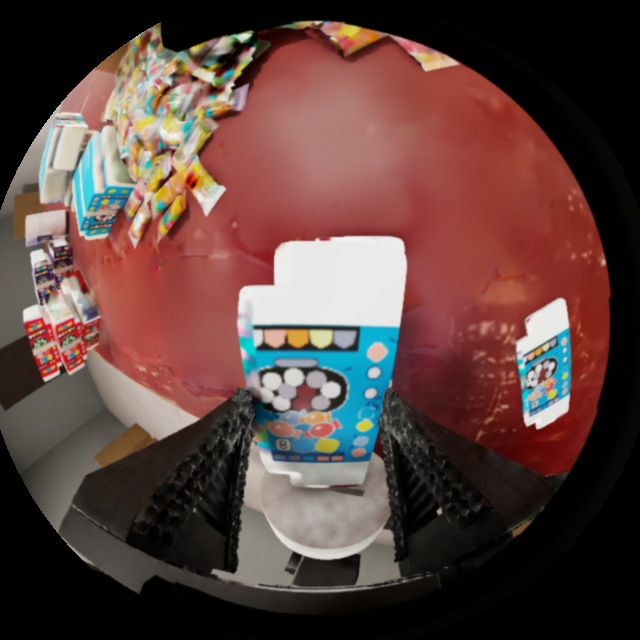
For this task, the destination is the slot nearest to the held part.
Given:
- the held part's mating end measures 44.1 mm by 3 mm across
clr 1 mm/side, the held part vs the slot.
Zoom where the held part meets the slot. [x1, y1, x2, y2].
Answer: [180, 190, 510, 520]
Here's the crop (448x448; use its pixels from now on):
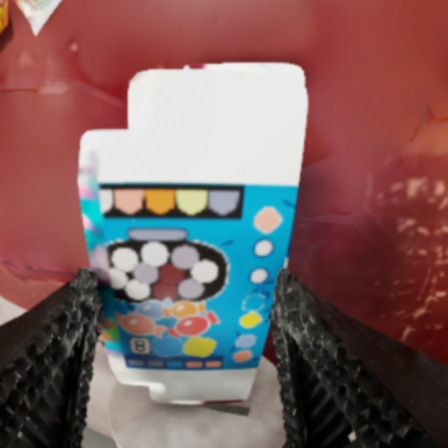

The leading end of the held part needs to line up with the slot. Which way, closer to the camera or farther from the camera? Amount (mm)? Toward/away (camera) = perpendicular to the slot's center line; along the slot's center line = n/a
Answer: 0.7 mm farther

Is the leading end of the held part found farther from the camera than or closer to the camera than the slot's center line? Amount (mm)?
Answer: 0.7 mm closer

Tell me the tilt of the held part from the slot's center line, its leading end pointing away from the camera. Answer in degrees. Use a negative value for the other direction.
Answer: -1

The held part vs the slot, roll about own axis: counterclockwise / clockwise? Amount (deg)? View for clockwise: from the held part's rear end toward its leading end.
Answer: 18 degrees counterclockwise

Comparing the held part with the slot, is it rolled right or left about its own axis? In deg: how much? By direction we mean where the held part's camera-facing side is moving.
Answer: 18 degrees right

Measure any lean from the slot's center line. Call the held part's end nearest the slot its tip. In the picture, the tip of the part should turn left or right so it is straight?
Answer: right
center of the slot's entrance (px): (200, 402)
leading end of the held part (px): (199, 401)
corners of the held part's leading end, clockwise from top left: (155, 397), (242, 397), (243, 402), (155, 403)
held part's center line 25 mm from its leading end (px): (202, 372)
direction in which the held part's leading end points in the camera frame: [-0.03, 0.94, 0.33]
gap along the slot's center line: 2.6 mm
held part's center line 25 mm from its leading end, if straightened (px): (199, 373)
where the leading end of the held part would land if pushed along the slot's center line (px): (199, 403)
